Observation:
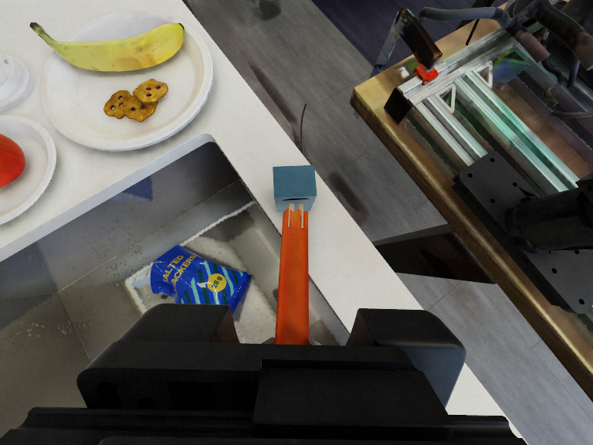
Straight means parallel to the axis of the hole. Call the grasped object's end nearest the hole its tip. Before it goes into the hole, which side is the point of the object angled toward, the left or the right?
It's angled toward the right.

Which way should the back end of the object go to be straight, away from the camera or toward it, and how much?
Away from the camera, 17 degrees.

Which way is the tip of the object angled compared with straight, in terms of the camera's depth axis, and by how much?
Away from the camera, 17°

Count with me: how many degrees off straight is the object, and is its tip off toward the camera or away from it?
17 degrees, away from the camera.
